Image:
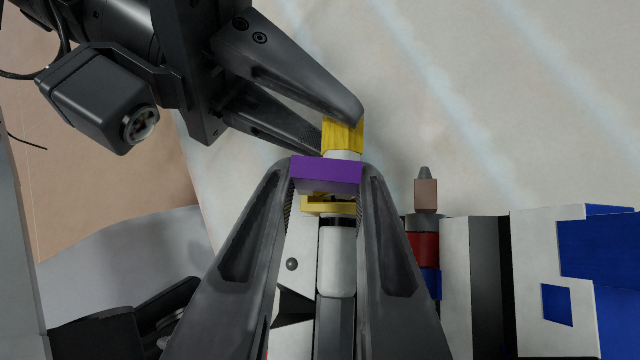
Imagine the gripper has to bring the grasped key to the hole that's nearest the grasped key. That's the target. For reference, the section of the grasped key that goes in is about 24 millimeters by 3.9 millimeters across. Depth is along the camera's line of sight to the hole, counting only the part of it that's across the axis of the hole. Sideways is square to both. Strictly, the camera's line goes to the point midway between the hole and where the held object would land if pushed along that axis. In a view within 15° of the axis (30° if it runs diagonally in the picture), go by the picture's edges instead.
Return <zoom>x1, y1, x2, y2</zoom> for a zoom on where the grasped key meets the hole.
<zoom>210, 80, 390, 260</zoom>
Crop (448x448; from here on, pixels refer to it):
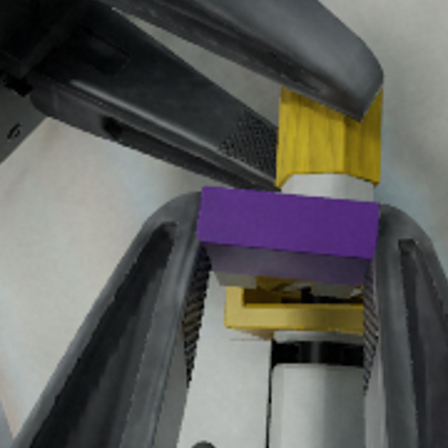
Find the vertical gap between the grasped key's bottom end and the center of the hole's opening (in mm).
6.0 mm
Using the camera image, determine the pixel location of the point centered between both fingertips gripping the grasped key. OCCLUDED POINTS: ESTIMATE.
(288, 227)
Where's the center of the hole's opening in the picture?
(304, 291)
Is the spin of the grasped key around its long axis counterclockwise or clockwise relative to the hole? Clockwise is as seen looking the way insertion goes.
clockwise
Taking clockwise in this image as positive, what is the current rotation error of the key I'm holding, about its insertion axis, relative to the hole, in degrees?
+2.4°
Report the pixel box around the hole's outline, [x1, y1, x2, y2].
[242, 274, 369, 308]
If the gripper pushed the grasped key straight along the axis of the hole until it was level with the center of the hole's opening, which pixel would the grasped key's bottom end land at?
(293, 289)
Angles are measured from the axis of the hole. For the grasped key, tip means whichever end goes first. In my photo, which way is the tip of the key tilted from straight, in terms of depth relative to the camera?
Away from the camera
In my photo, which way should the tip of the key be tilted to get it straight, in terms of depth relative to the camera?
Toward the camera
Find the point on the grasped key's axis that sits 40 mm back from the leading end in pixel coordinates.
(288, 226)
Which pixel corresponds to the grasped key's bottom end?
(284, 285)
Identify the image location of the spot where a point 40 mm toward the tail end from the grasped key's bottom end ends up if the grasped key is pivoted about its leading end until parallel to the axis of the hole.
(200, 240)
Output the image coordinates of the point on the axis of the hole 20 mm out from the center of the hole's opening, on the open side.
(271, 273)
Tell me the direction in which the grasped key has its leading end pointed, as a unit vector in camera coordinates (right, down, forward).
[0.00, 0.24, 0.97]
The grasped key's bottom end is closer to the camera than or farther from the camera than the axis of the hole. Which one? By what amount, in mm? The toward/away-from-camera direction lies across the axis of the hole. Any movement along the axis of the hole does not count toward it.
farther, 1.9 mm
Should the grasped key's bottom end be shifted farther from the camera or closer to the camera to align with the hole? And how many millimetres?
closer, 1.9 mm
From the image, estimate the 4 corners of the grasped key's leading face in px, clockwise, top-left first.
(224, 271), (346, 284), (345, 298), (223, 286)
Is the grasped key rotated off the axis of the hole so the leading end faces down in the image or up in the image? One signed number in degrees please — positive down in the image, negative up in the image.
10.4
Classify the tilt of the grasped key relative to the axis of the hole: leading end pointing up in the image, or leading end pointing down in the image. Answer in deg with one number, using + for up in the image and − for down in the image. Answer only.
-10.4
